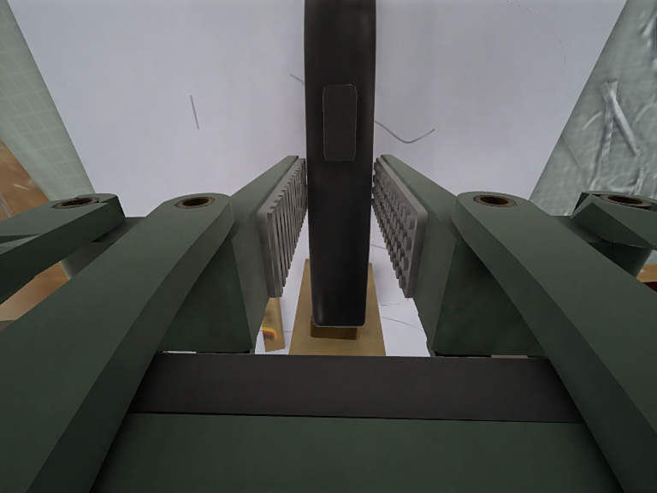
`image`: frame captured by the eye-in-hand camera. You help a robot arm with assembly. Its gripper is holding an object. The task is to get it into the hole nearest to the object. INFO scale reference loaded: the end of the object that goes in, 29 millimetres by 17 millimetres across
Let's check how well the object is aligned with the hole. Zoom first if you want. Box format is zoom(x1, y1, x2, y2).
zoom(140, 110, 460, 430)
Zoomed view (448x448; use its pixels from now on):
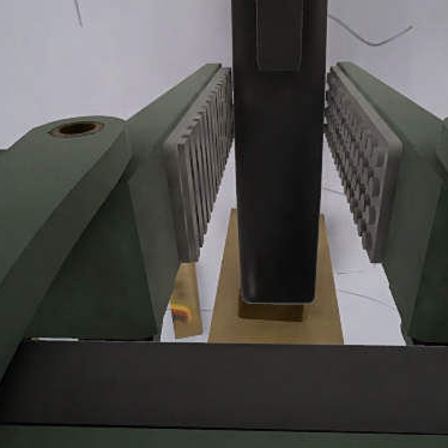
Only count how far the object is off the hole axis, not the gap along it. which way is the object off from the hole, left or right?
right
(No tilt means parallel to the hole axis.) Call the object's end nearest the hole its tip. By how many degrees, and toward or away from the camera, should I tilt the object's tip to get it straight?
7 degrees, away from the camera.
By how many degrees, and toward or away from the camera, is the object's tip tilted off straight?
7 degrees, toward the camera.
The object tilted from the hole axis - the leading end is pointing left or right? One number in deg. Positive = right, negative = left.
4
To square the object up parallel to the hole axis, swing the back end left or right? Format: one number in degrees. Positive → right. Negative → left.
4
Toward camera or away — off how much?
1.5 mm toward the camera.
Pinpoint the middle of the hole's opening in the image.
(272, 302)
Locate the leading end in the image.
(278, 290)
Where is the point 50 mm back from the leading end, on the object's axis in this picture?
(278, 179)
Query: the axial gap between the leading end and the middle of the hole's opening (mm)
9.5 mm
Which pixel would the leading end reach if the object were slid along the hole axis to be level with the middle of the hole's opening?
(276, 306)
